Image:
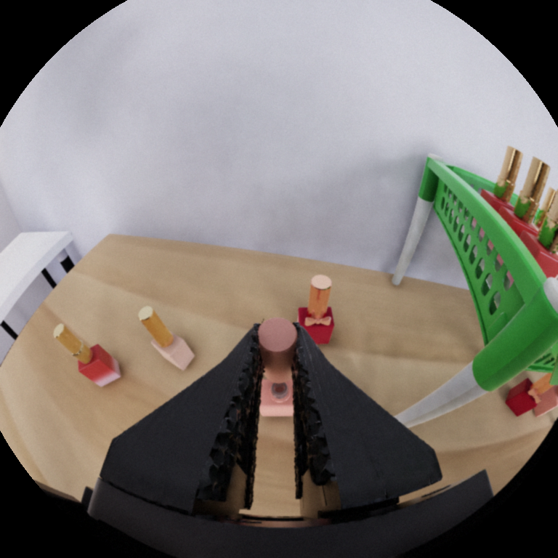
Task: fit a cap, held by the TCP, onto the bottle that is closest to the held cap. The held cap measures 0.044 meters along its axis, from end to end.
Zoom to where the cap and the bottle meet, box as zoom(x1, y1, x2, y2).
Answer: zoom(230, 330, 330, 430)
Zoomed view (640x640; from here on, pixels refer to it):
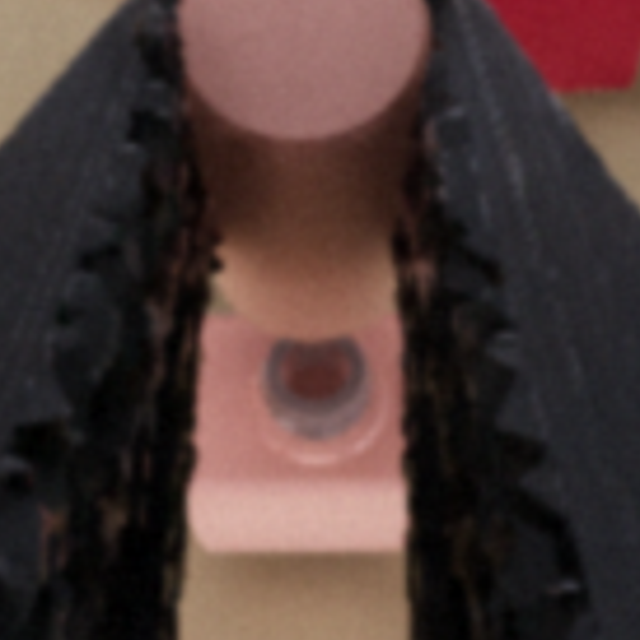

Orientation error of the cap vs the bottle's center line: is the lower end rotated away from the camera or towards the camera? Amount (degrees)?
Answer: away, 6°

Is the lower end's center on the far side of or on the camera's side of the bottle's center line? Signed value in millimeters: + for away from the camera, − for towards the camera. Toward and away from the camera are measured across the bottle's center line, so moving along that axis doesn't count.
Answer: 3.1

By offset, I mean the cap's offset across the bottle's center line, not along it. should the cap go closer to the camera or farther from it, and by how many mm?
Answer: closer to the camera, 3.1 mm
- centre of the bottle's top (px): x=315, y=369
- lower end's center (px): x=311, y=246
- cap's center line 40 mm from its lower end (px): x=301, y=56
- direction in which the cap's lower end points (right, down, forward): [0.01, 0.65, 0.76]
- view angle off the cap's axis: 17°
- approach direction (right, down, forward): [0.03, 0.72, 0.69]
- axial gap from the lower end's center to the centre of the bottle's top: 25.9 mm
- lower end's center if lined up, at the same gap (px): x=306, y=279
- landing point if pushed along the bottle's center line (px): x=319, y=341
